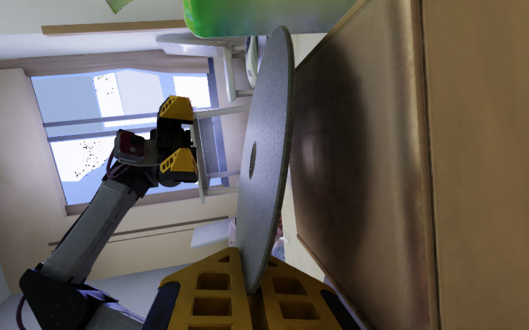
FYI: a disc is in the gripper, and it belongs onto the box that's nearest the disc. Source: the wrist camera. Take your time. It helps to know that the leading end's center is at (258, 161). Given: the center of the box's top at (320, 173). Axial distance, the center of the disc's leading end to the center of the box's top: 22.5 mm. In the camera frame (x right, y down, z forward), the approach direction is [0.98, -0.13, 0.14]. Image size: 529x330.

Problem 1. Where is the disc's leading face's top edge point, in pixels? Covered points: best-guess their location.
(272, 45)

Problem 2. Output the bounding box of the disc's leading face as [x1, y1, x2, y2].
[240, 27, 297, 294]

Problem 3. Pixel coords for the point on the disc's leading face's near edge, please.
(293, 150)

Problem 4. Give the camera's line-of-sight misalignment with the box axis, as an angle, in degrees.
70 degrees

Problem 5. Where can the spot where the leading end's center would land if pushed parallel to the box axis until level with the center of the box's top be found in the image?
(310, 154)

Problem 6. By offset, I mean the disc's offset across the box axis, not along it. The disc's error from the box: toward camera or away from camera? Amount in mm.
Away from camera, 7.9 mm.

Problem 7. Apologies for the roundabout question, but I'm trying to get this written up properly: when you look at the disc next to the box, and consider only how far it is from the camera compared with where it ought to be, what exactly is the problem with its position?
It's too far from the camera

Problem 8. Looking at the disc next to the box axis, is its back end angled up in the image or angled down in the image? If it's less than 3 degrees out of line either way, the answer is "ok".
Up

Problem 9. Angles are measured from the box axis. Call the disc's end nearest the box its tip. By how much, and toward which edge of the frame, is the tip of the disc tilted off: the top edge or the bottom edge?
14° toward the bottom edge

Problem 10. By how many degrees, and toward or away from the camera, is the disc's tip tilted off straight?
3 degrees, away from the camera.

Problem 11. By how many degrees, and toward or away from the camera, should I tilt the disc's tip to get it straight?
3 degrees, toward the camera.

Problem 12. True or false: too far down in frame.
False

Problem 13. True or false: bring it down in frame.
True
